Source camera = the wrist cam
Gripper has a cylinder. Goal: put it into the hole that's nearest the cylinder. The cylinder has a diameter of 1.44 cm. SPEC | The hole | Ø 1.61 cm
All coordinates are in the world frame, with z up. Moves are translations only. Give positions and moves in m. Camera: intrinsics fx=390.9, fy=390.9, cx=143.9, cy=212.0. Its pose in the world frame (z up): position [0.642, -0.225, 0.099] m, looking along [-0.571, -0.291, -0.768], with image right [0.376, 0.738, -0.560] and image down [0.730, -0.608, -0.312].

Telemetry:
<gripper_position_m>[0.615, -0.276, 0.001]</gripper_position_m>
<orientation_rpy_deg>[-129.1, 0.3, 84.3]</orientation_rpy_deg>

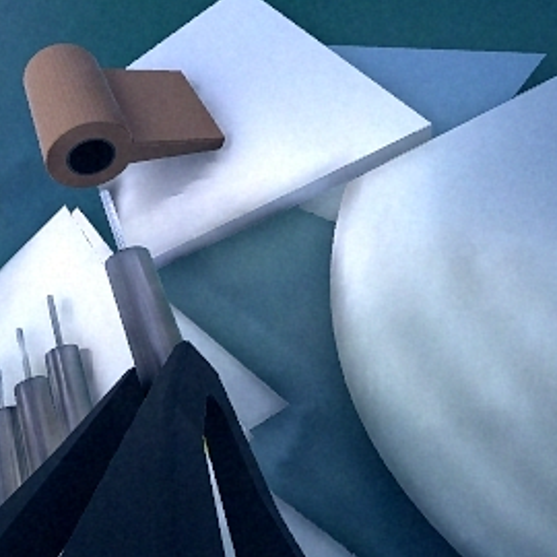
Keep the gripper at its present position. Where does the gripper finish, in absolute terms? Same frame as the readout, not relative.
[0.615, -0.276, 0.001]
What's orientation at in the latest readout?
[-129.1, 0.3, 84.3]
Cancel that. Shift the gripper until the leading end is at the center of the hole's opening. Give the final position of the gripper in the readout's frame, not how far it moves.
[0.600, -0.274, 0.003]
